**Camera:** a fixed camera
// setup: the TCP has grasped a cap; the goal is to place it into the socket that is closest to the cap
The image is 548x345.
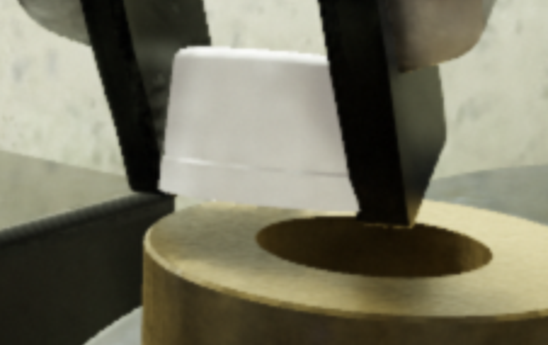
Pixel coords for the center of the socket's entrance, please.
[371, 244]
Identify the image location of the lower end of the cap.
[263, 199]
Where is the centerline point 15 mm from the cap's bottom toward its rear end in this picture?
[273, 91]
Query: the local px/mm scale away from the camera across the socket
1.9
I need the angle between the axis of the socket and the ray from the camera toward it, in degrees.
75°
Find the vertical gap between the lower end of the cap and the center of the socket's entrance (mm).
4.3 mm
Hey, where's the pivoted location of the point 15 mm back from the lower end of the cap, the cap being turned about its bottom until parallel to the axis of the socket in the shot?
[268, 92]
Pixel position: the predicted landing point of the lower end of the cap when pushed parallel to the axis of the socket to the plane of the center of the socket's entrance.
[262, 229]
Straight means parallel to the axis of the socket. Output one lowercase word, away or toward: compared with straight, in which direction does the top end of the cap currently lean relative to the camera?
away
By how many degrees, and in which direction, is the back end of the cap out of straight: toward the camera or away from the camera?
10°, away from the camera
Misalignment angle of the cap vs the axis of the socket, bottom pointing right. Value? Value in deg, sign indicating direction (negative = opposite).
-2
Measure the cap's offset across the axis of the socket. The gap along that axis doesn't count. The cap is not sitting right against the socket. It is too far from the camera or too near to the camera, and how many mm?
Too far from the camera, by 3.7 mm.
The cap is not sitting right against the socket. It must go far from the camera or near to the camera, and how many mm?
Near to the camera, by 3.7 mm.
